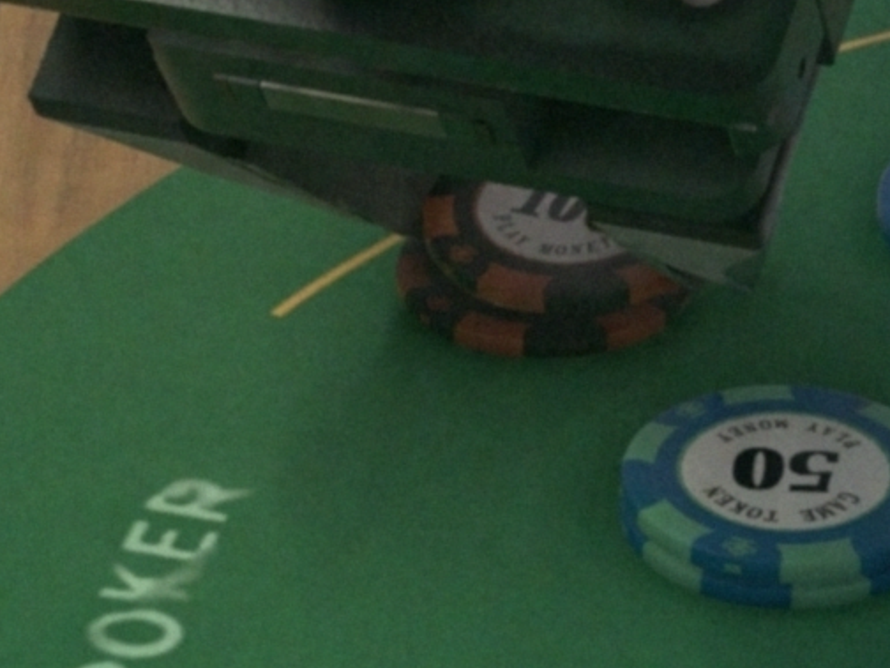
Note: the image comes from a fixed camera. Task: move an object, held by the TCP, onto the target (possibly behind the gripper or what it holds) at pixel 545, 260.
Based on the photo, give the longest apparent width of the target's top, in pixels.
297 px
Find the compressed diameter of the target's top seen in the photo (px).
153 px
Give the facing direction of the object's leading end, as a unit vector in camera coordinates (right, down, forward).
[0.09, 0.79, 0.60]
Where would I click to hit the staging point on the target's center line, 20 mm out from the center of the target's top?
[544, 129]
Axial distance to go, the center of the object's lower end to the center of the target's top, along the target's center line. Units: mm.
6.6 mm
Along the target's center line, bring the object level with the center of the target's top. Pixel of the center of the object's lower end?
[574, 266]
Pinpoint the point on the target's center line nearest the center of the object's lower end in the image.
[544, 218]
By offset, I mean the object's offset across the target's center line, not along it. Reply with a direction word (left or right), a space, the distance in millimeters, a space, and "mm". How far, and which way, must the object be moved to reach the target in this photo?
left 3.9 mm
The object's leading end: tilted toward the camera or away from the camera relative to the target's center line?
away
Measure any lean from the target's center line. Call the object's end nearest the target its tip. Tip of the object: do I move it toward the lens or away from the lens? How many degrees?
Toward the lens, 6°
